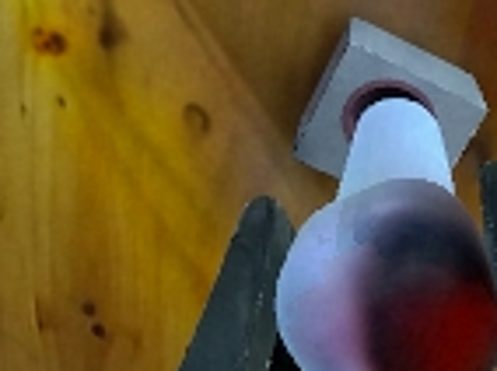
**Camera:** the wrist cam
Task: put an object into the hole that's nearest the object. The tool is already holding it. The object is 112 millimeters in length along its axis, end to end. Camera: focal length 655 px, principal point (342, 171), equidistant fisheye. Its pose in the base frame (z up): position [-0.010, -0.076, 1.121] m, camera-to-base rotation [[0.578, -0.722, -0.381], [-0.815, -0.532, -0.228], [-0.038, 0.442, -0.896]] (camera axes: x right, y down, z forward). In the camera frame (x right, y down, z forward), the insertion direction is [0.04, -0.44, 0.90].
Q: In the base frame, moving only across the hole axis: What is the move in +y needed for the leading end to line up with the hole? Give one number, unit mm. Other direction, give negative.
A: -1.5
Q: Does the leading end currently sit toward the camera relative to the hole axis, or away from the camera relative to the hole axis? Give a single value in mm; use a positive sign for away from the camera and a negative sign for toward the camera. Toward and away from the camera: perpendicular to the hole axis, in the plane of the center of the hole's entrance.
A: -5.0
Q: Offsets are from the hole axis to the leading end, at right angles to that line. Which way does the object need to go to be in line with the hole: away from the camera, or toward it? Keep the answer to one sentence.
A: It needs to go away from the camera.
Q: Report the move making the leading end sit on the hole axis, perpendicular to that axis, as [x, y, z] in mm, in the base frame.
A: [-5.3, -1.5, 0.0]
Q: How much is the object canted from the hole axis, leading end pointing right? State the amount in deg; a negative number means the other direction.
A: 1
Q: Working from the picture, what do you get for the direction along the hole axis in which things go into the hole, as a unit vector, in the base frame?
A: [0.00, 0.00, -1.00]
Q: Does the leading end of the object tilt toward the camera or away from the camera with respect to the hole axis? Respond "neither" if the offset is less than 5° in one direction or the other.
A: away
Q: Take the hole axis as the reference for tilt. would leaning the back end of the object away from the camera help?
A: yes
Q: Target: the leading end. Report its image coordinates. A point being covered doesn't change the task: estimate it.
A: (398, 139)
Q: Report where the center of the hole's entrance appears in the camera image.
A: (389, 122)
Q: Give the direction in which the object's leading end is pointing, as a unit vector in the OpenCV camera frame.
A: [0.08, -0.29, 0.96]
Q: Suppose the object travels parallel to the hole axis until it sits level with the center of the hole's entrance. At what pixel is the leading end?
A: (395, 107)
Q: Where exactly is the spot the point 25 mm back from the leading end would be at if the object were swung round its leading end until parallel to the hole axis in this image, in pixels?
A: (402, 178)
